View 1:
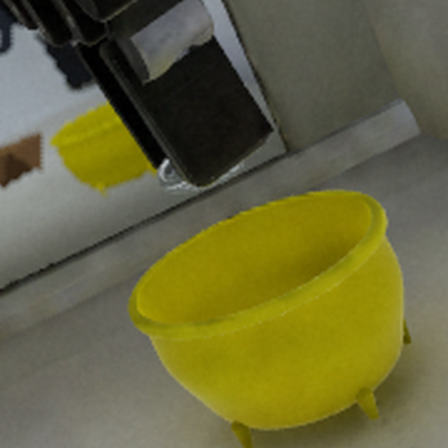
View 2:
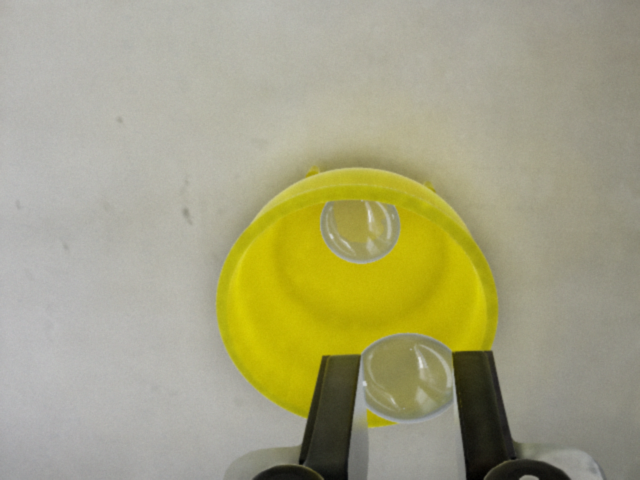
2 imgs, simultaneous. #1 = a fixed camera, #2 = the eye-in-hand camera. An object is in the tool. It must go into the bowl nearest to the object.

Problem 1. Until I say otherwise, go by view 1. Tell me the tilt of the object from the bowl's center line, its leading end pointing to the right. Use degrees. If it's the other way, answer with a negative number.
-6
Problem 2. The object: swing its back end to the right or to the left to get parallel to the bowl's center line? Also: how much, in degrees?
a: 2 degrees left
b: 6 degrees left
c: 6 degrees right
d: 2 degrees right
b
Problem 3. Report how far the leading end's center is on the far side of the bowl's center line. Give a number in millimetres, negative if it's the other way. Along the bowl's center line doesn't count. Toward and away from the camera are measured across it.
+10.4
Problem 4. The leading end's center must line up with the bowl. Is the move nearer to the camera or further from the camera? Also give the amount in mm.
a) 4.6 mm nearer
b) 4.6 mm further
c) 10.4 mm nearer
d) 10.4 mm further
c
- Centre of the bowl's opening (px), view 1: [249, 253]
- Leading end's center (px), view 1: [204, 181]
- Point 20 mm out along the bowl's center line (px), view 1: [213, 173]
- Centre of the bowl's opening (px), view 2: [354, 319]
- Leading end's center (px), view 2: [407, 366]
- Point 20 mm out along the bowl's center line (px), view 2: [349, 378]
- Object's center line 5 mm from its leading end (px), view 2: [407, 385]
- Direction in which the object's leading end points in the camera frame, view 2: [0.08, -0.56, 0.83]
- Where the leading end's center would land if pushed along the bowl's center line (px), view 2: [405, 318]
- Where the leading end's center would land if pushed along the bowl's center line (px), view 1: [233, 243]
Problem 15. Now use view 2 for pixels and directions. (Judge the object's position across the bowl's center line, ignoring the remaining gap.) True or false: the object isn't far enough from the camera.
True
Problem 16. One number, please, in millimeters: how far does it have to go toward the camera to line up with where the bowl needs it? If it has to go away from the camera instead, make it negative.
-0.7 mm
